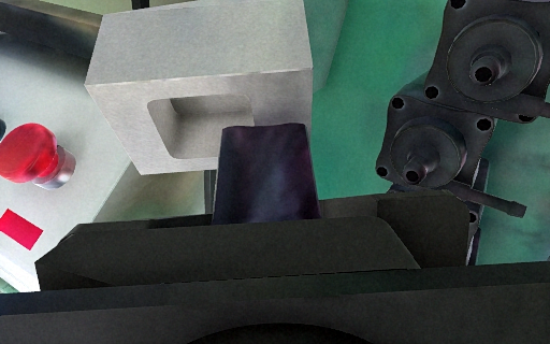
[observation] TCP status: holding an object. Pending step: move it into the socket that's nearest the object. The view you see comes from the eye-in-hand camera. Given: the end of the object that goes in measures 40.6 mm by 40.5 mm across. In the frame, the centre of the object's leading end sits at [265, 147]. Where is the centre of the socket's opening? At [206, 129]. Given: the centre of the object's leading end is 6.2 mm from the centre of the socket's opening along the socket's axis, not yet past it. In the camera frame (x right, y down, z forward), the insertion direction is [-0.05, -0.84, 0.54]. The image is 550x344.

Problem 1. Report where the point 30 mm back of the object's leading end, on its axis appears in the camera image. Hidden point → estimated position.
[267, 206]
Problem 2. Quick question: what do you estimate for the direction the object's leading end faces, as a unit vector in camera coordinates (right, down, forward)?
[-0.04, -0.86, 0.50]
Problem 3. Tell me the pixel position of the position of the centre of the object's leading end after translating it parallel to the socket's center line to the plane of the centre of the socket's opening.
[265, 137]
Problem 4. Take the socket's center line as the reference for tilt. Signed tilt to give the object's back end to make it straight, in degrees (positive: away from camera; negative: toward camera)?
-2°
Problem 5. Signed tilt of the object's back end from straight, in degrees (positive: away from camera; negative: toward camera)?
+2°
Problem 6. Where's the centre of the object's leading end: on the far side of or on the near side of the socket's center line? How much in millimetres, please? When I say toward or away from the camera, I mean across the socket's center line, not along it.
far side, 5.6 mm
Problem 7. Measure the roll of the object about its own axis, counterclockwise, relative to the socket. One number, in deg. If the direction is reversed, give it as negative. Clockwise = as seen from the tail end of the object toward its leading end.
-1
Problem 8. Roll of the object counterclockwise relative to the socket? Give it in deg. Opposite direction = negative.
-1
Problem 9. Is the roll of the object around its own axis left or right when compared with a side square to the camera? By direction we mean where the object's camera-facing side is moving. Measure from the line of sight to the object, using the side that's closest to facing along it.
left
